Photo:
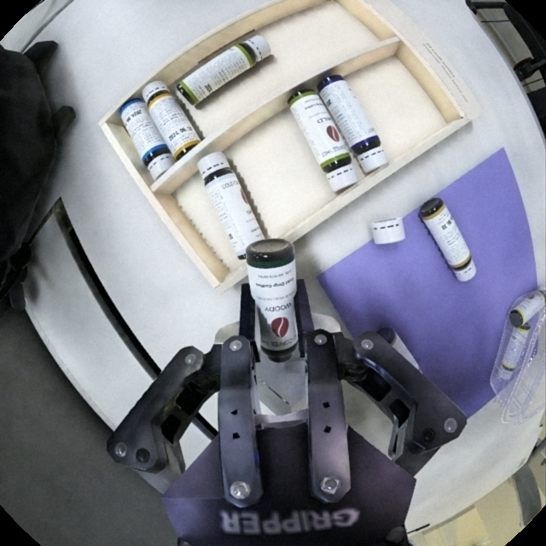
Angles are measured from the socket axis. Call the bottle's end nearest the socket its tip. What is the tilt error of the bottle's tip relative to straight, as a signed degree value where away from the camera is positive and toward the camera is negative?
-3.3°
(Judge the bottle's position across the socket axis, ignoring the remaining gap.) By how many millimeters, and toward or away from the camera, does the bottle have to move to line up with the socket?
6 mm away from the camera.
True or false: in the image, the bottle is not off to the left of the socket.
False
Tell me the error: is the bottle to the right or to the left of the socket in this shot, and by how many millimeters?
To the left, 11 millimeters
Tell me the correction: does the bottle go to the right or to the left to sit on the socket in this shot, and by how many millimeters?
To the right, 11 millimeters
